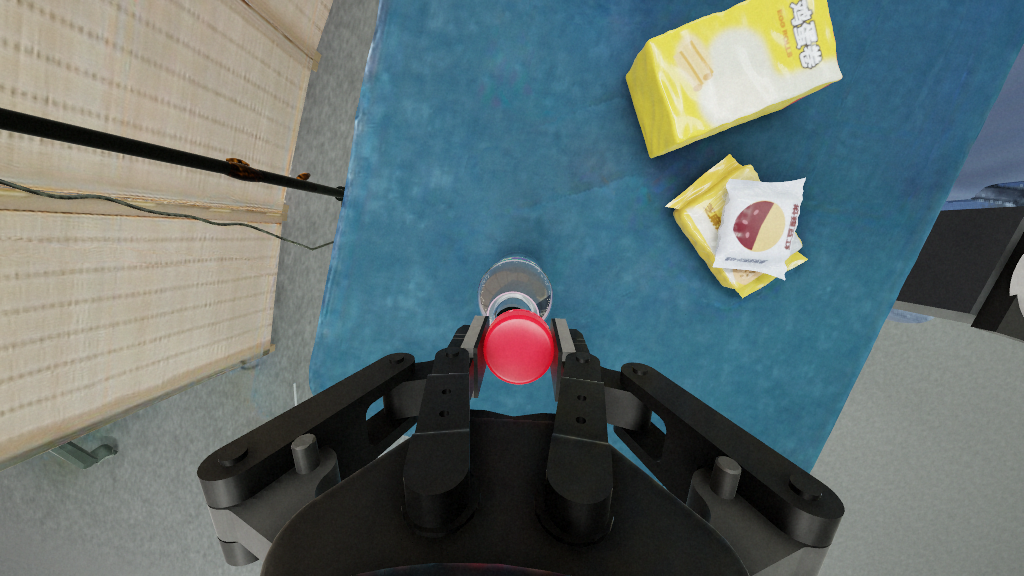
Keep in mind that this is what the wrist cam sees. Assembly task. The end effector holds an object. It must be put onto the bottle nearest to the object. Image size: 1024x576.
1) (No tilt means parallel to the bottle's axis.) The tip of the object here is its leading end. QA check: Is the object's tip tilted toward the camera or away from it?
The tip is tilted 6° away from the camera.
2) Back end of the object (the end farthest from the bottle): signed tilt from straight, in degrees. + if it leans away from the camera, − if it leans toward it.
-6°
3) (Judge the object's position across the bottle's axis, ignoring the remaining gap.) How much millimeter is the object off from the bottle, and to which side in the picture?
4 mm to the right
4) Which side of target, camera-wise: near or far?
Near.
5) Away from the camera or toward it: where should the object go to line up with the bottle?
Away from it
